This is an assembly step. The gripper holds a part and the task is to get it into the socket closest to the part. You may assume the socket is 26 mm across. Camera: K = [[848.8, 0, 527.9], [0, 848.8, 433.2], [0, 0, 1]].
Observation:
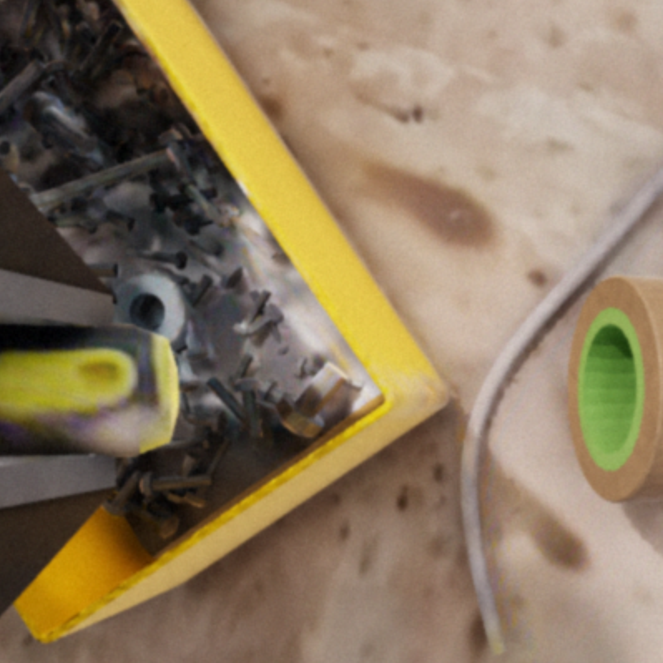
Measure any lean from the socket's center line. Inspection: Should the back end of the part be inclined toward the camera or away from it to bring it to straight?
The back end should be inclined 5° away from the camera.

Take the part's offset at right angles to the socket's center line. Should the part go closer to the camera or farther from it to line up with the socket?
Closer

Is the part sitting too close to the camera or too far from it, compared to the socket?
Too far
